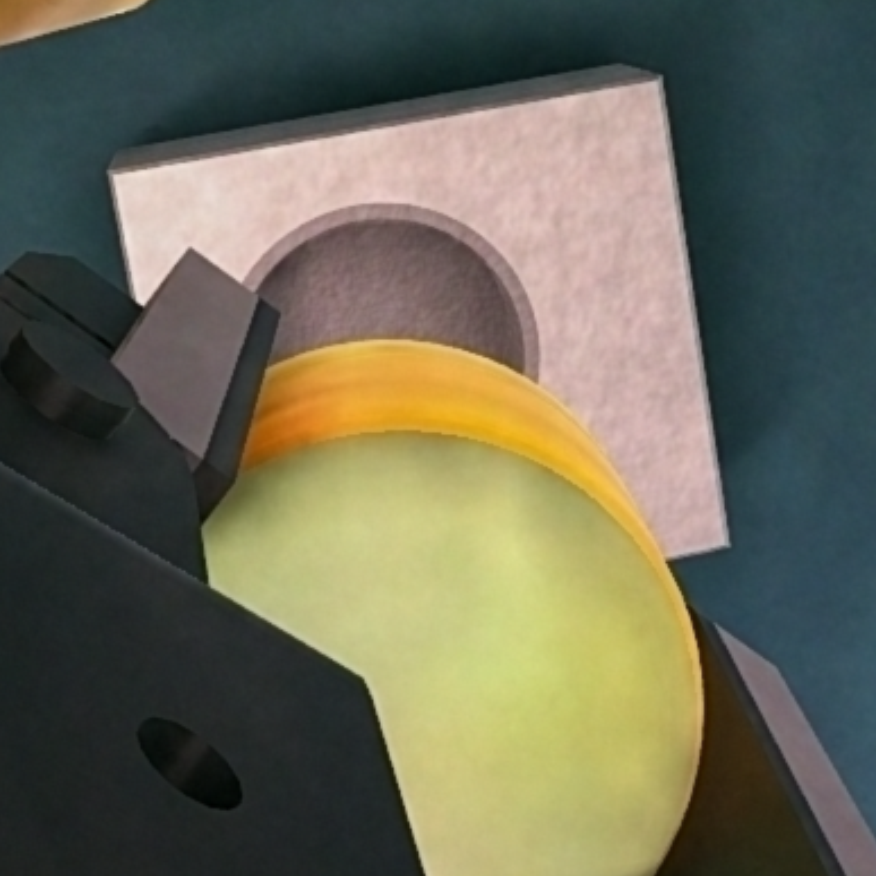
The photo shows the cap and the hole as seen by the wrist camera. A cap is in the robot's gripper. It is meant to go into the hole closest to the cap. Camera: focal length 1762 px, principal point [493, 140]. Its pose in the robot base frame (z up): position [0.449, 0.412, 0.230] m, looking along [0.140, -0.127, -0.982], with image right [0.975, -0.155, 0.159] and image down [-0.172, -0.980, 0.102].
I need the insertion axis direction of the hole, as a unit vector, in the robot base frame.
[0.00, 0.00, -1.00]
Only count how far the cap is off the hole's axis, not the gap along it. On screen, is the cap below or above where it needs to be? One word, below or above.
above
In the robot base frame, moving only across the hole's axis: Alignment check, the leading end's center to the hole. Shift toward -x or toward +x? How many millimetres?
+x, 8.1 mm
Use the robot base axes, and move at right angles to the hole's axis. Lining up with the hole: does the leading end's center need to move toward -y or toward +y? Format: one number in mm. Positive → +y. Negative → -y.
-11.0
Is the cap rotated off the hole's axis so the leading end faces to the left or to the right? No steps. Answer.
right
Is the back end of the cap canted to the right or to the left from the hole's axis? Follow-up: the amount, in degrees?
left, 4.1°
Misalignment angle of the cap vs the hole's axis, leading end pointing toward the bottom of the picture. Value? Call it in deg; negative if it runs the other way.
1.1
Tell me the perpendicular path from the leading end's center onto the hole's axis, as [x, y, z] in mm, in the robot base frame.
[8.1, -11.0, 0.0]
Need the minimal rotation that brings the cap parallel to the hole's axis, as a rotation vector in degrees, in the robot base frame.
[2, 4, 0]
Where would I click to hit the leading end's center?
[385, 596]
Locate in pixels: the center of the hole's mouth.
[381, 362]
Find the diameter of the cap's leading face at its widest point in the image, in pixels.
526 px
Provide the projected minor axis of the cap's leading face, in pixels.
504 px
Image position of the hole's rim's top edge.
[380, 218]
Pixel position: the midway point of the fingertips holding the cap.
[380, 620]
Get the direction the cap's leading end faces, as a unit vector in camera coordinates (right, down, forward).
[-0.09, -0.08, 0.99]
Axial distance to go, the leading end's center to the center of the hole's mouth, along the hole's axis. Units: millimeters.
Can't tell exactly from nearly end-on: roughly 89 to 111 mm. A look from the side would help.
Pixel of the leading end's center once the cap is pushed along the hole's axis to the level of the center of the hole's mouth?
[299, 286]
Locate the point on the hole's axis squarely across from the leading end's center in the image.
[541, 735]
